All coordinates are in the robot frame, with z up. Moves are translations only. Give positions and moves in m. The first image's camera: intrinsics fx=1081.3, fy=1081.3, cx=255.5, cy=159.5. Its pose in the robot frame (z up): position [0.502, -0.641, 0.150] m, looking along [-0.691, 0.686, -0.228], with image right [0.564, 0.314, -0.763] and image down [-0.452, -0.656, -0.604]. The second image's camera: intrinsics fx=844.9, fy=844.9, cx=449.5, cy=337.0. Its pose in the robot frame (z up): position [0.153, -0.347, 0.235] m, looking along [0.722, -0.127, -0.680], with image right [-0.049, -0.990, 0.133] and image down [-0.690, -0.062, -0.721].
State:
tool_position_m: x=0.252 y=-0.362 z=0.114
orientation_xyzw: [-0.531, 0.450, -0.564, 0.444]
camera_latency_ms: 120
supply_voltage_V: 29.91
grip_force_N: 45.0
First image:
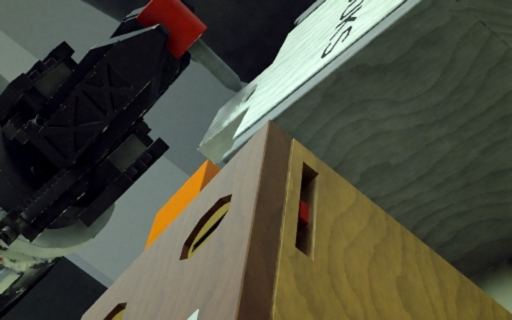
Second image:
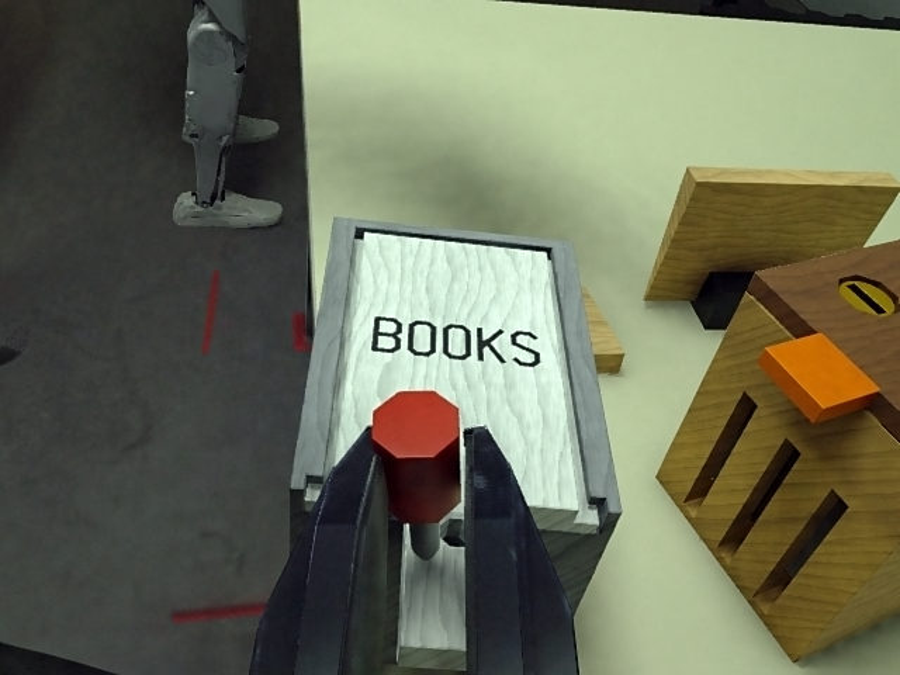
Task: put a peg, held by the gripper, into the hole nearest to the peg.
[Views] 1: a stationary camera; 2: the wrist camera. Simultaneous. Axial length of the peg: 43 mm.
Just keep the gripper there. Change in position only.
x=0.000 y=0.000 z=0.000
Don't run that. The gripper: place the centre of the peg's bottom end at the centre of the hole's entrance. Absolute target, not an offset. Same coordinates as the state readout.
x=0.259 y=-0.369 z=0.112
